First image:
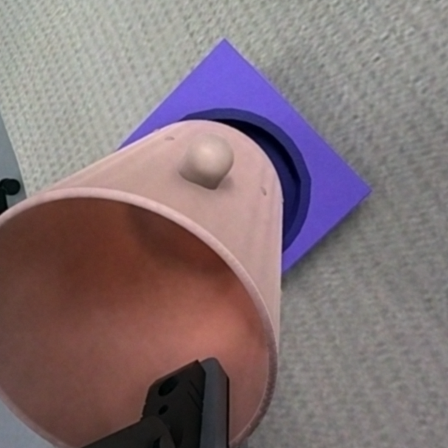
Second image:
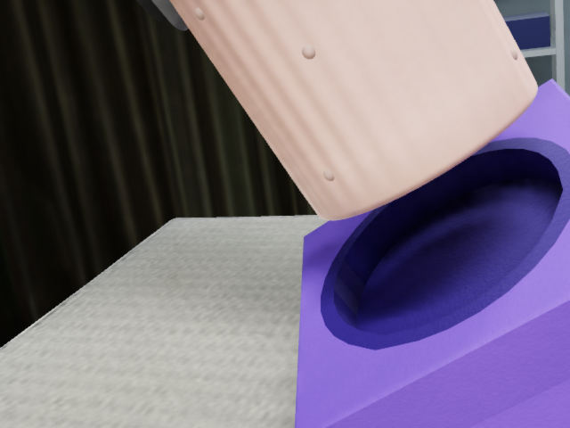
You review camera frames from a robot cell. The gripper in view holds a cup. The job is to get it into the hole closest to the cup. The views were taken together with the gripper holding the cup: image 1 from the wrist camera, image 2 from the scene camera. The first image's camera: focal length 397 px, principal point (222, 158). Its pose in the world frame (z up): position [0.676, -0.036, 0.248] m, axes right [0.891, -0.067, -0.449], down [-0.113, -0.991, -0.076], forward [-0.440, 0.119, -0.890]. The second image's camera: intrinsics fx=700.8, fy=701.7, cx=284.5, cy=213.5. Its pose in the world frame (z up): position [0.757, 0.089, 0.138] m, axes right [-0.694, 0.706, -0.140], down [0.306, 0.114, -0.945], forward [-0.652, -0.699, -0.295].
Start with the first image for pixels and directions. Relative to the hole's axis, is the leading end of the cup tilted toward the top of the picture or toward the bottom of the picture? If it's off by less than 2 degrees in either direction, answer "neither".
Up
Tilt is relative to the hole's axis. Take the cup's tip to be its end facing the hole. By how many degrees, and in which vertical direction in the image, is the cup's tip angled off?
7° up
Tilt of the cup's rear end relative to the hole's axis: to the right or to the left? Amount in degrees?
Left, 11 degrees
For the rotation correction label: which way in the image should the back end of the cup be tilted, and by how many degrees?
Right, 11°
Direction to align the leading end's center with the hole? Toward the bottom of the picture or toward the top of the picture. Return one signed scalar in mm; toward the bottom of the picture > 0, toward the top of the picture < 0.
+3.8
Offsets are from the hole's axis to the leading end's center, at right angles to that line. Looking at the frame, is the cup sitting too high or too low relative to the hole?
Too high
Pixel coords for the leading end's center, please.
(202, 198)
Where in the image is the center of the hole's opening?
(225, 193)
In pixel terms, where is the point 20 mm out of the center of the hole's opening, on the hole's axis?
(225, 203)
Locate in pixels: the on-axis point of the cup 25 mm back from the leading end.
(188, 220)
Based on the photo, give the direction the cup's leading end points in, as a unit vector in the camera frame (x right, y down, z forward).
[0.18, -0.27, 0.95]
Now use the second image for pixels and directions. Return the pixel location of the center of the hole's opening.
(437, 234)
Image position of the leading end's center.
(424, 153)
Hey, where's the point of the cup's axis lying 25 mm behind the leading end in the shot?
(381, 83)
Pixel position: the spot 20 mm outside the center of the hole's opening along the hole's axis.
(402, 188)
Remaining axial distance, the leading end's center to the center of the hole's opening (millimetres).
23.4 mm
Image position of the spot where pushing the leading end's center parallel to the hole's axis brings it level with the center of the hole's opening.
(464, 209)
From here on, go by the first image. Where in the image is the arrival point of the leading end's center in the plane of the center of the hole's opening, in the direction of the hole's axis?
(203, 186)
